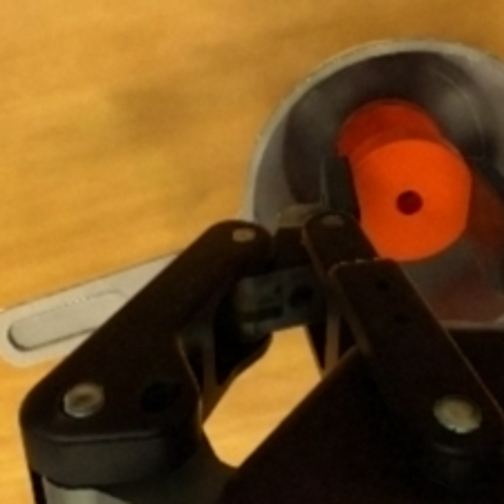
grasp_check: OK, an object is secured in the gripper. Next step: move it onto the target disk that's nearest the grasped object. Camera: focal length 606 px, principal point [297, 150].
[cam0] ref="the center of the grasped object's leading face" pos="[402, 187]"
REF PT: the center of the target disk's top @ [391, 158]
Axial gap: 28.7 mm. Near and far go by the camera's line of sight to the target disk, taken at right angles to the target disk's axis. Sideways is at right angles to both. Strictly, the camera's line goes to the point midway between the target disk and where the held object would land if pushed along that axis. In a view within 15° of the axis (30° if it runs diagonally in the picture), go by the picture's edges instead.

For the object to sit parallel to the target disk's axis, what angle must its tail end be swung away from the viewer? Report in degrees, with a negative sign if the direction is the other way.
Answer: -7
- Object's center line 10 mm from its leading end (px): [408, 203]
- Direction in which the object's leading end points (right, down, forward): [-0.02, -0.37, 0.93]
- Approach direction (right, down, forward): [0.04, -0.28, 0.96]
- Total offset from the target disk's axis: 0 mm
